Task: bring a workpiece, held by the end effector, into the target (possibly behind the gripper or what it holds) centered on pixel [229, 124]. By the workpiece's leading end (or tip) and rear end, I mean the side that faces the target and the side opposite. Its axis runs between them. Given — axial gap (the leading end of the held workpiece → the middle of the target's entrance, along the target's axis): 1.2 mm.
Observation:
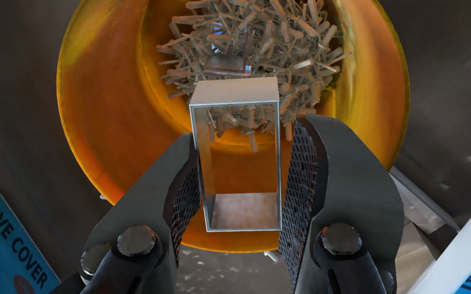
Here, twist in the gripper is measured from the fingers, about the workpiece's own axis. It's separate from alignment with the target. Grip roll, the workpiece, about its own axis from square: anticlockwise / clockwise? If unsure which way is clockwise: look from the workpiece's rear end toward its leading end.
Anticlockwise
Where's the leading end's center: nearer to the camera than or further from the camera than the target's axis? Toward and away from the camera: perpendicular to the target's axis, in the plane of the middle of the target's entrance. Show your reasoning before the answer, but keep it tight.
Leading end at [242, 141], target at [229, 124]
Gap along the axis ≈ 1.2 mm
Pushed straight in, it lands at [242, 140]
Its miss has a component of 14.2 px further from the camera
Scale that way ≈ 2.58 px/mm
Offset = 14.2 / 2.58 = 5.5 mm
Final answer: Further
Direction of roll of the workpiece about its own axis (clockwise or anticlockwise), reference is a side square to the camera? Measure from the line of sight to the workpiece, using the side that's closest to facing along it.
Anticlockwise
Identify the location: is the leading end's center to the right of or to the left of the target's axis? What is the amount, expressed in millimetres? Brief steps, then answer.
Leading end at [242, 141], target at [229, 124]
Gap along the axis ≈ 1.2 mm
Pushed straight in, it lands at [242, 140]
Its miss has a component of 14.5 px to the right
Scale that way ≈ 2.9 px/mm
Offset = 14.5 / 2.9 = 5.0 mm
Final answer: 5.0 mm right
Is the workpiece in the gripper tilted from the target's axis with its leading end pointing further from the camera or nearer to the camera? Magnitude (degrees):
1° further
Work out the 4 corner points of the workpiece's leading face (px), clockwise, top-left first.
[198, 80], [276, 76], [280, 194], [213, 196]
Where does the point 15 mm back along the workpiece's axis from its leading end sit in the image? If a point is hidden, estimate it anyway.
[240, 163]
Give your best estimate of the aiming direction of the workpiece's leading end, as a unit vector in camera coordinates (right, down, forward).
[0.05, -0.47, 0.88]
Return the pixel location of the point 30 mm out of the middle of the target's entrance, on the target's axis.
[221, 171]
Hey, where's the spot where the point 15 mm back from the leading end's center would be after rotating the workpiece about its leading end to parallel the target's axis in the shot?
[240, 164]
